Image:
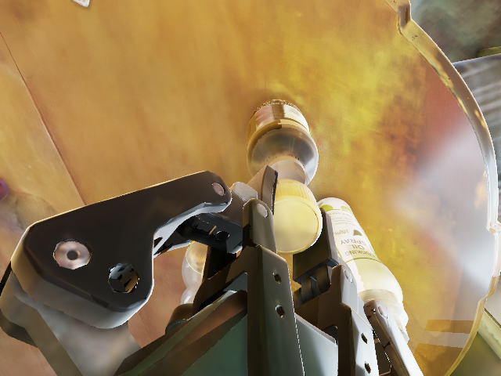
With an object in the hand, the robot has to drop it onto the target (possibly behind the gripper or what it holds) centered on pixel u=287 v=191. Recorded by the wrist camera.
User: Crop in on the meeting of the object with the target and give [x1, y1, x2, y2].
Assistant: [220, 140, 330, 250]
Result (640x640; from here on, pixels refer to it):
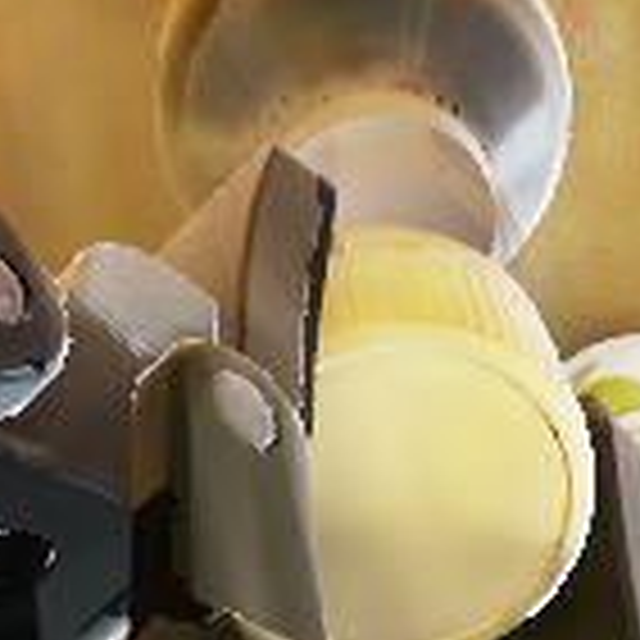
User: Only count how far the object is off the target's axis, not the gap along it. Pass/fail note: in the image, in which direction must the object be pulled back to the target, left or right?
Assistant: Right
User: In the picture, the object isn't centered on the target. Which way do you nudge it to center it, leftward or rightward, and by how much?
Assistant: Rightward, 3 mm
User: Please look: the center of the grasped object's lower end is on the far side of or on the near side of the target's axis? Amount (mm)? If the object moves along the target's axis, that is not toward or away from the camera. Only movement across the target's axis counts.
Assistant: Far side, 3 mm
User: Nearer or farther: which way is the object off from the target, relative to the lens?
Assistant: Farther
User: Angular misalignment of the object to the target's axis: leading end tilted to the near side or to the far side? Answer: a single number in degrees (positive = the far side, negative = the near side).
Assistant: 0
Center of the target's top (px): (389, 298)
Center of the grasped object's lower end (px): (370, 397)
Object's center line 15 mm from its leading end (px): (385, 478)
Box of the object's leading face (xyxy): [188, 225, 552, 554]
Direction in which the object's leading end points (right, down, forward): [0.03, -0.38, 0.93]
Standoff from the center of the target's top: 15 mm
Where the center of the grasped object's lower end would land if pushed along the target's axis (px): (360, 328)
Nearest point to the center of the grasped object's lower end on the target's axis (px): (402, 364)
